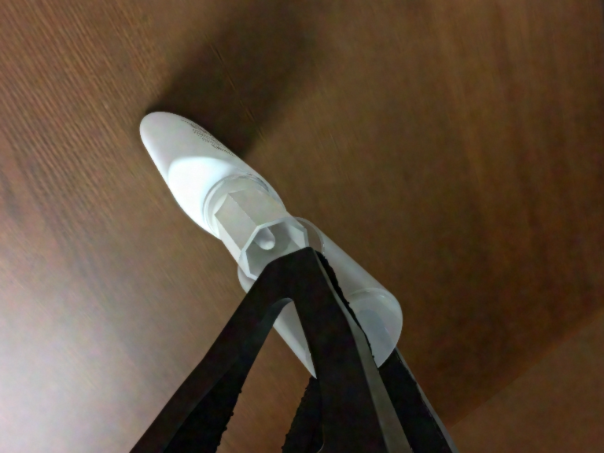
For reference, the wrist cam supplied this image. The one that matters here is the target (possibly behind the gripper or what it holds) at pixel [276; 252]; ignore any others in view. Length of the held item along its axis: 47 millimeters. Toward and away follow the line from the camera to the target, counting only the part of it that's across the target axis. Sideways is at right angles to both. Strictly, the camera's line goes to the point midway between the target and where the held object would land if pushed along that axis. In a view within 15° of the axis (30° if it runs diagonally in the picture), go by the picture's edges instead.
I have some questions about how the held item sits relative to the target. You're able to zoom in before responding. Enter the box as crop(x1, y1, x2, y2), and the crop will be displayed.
crop(200, 190, 350, 340)
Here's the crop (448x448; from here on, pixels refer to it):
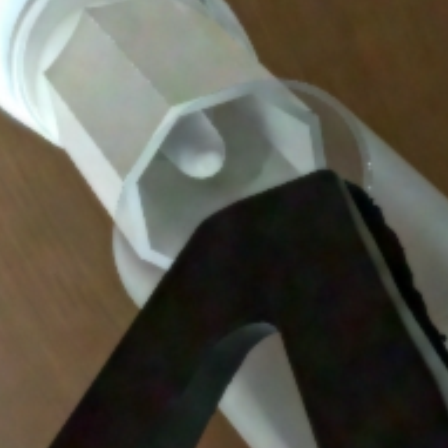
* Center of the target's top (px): x=230, y=186
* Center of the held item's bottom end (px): x=246, y=210
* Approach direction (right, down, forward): [-0.40, -0.37, 0.84]
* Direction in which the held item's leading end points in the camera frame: [-0.46, -0.40, 0.80]
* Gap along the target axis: 8.0 mm
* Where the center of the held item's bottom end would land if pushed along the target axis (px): x=220, y=180

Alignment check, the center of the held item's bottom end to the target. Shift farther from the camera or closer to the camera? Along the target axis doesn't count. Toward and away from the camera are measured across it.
Farther

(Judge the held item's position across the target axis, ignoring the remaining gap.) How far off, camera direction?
1.5 mm too close to the camera.

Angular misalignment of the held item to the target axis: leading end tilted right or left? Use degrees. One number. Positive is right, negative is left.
-1

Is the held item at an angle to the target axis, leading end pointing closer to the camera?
Yes

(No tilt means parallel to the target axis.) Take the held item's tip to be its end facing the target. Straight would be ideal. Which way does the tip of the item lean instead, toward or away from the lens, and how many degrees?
Toward the lens, 4°
